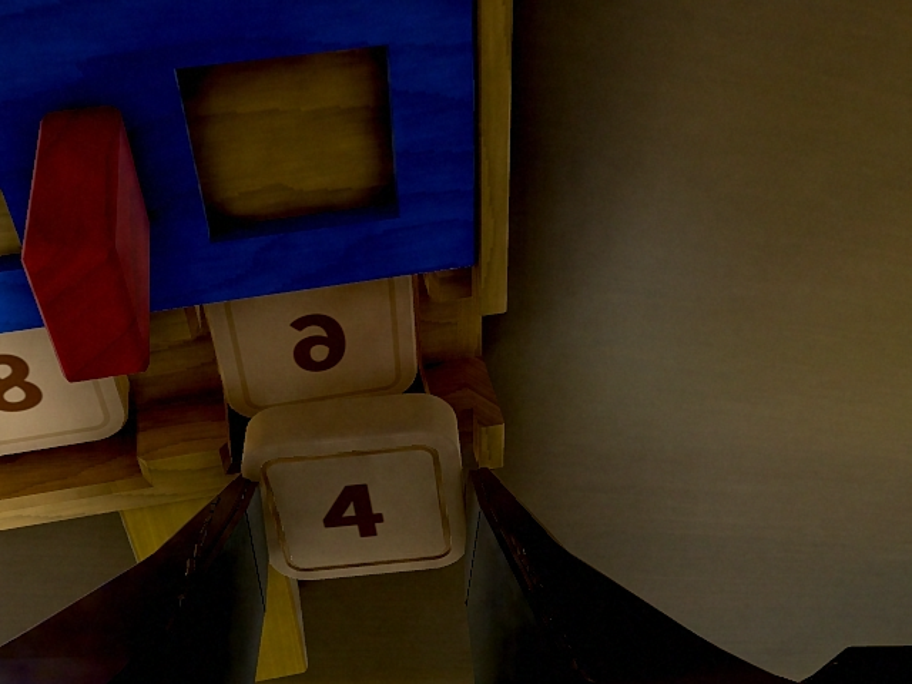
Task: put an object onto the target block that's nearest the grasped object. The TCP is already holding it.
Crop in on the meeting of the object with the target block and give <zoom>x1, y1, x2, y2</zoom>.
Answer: <zoom>130, 220, 590, 680</zoom>
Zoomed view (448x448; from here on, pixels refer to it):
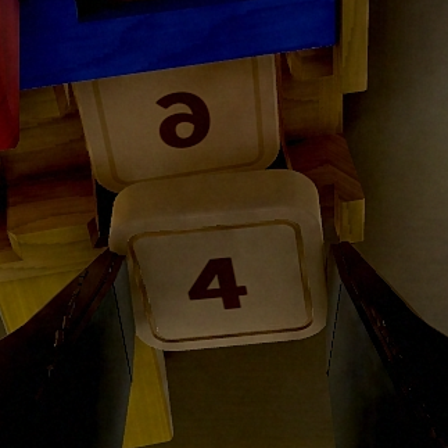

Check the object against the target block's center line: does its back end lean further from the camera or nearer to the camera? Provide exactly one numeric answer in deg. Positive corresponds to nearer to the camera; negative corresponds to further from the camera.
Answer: 2.3

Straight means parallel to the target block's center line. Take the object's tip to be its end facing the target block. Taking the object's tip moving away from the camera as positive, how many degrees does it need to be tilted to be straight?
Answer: -2.3°

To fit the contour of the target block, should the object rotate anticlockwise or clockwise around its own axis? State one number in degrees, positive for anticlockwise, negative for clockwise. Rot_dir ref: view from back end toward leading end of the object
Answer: -3.3

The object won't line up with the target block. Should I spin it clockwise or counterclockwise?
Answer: Spin it 3.3° clockwise.

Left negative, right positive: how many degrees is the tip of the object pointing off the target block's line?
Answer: 8.6°

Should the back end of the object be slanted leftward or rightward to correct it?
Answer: It should be slanted rightward.

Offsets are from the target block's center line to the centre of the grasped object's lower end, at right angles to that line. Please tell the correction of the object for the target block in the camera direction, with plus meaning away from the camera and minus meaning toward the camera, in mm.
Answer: -11.5 mm

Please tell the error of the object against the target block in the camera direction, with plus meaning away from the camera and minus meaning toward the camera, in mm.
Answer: +11.5 mm

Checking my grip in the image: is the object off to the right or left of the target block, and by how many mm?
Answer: Right, 2.8 mm

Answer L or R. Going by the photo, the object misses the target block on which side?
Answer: R

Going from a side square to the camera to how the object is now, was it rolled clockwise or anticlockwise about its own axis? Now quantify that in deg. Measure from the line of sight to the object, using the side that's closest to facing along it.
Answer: Anticlockwise, 8.7°
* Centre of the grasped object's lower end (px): (224, 243)
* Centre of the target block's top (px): (182, 119)
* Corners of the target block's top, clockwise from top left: (65, 57), (274, 28), (283, 173), (99, 202)
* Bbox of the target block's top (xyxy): [65, 28, 283, 202]
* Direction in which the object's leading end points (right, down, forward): [-0.05, -0.65, 0.76]
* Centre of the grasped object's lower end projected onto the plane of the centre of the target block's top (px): (211, 172)
